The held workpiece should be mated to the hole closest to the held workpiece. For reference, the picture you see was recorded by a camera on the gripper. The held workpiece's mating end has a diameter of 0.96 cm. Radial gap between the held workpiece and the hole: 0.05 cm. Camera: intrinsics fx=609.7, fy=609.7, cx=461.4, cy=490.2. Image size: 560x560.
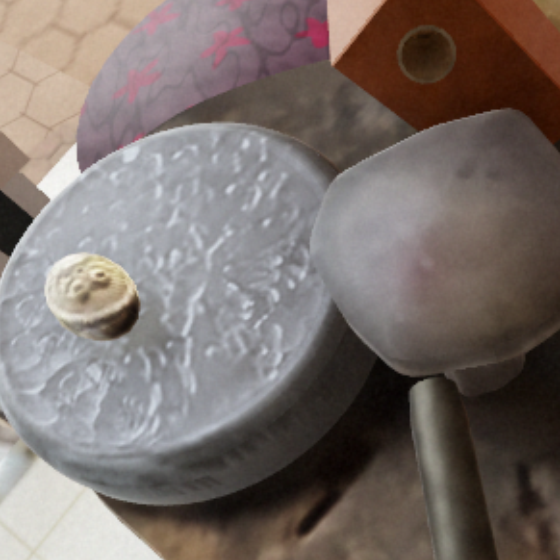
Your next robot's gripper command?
Swing the held workpiece's back end 5° left and 3° away from the camera, pivoting on its leading end. Move the held workpiece 6.2 mm right. Then slide it straight in.
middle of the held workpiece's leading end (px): (433, 390)
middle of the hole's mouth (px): (426, 55)
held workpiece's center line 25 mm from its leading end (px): (460, 527)
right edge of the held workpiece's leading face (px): (458, 385)
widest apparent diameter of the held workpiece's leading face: 51 px
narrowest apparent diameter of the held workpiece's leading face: 25 px
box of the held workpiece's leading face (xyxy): [408, 376, 457, 403]
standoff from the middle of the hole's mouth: 76.7 mm
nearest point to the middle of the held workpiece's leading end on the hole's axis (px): (468, 385)
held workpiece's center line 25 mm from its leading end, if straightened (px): (448, 531)
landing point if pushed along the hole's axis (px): (397, 60)
